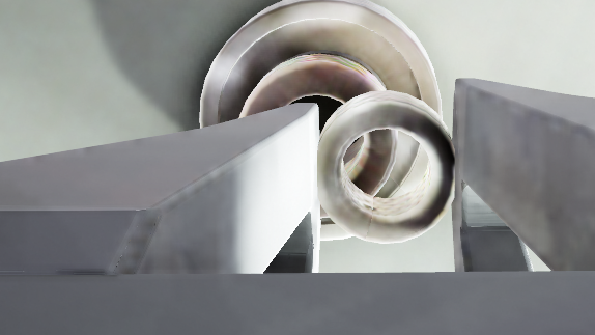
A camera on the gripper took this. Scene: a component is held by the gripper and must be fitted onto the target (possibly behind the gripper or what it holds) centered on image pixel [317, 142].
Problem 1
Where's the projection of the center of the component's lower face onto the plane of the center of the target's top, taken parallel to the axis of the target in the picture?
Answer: (385, 153)
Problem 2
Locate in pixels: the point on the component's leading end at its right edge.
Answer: (454, 155)
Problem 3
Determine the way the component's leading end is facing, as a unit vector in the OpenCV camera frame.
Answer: [-0.08, -0.19, 0.98]
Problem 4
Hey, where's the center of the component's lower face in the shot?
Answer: (385, 156)
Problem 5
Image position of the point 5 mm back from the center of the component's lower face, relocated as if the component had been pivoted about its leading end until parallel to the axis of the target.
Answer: (385, 166)
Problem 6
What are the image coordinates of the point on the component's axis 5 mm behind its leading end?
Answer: (386, 166)
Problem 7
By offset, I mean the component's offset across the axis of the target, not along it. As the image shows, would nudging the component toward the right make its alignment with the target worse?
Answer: Yes
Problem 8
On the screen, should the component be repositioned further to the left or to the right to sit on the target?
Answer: It should be repositioned further to the left.
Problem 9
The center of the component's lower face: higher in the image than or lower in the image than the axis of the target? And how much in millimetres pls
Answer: 1.5 mm lower
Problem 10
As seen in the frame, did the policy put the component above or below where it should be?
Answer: Below
